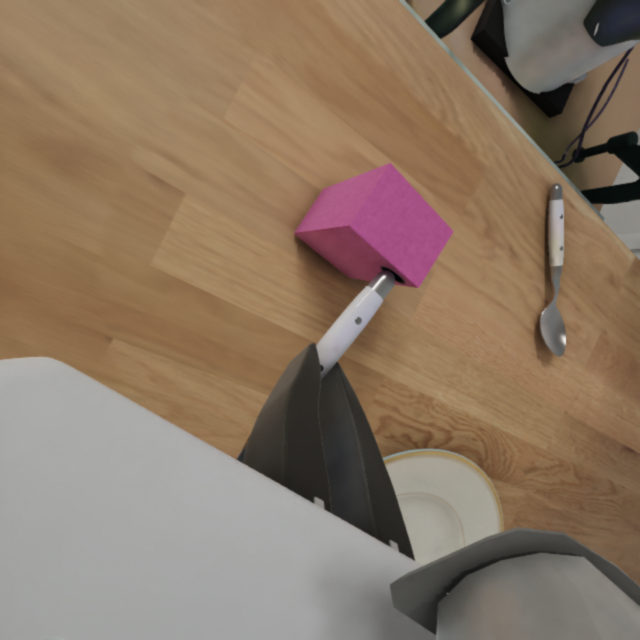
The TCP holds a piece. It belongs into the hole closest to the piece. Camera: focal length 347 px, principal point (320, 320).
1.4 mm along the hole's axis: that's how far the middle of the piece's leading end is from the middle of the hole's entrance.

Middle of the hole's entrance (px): (392, 275)
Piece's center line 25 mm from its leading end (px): (363, 307)
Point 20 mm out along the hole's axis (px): (374, 304)
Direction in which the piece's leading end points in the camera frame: [0.63, -0.77, 0.10]
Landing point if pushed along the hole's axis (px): (392, 270)
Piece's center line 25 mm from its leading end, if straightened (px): (367, 310)
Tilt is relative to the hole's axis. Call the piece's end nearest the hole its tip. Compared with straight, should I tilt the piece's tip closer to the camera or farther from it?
Closer to the camera.
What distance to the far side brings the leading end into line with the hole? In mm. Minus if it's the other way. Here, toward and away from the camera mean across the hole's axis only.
7.1
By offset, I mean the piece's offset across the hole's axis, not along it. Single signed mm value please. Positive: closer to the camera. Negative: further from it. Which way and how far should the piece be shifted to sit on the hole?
-7.1
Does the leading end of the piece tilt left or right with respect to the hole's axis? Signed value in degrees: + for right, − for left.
7
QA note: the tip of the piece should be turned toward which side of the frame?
Left
